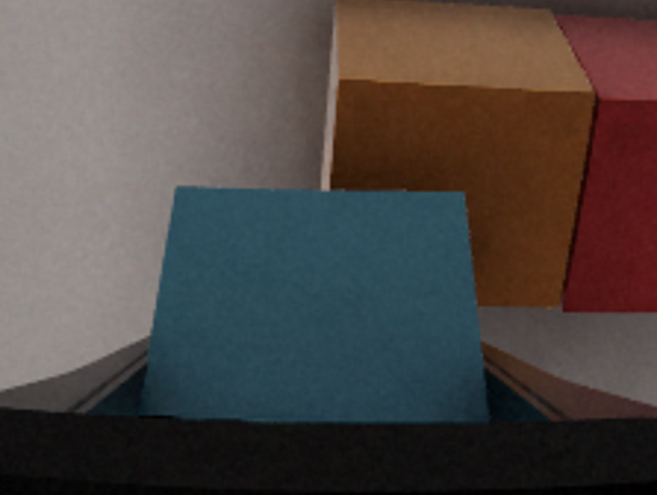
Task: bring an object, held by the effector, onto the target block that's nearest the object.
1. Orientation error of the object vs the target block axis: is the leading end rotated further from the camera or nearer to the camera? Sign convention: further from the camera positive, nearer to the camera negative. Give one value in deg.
-14.1
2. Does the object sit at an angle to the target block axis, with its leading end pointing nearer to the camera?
Yes
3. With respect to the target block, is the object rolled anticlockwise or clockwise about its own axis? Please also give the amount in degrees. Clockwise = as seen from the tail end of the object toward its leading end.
3.6° anticlockwise
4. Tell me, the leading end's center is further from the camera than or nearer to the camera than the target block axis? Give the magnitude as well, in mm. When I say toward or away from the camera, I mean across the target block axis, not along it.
4 mm further
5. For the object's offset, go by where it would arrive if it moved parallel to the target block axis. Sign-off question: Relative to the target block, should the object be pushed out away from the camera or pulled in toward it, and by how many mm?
In toward the camera, 4 mm
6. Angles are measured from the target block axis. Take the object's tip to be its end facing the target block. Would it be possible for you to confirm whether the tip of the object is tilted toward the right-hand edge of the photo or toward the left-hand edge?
It is tilted toward the right-hand edge.
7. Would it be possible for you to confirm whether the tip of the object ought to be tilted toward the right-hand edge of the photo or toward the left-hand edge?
It ought to be tilted toward the left-hand edge.
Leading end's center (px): (319, 287)
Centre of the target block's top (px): (454, 201)
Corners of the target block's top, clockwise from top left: (336, 76), (598, 91), (559, 310), (318, 301)
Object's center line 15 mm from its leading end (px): (317, 365)
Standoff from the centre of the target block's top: 15 mm
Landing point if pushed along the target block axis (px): (319, 236)
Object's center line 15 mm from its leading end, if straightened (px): (319, 345)
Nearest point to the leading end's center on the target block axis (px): (465, 250)
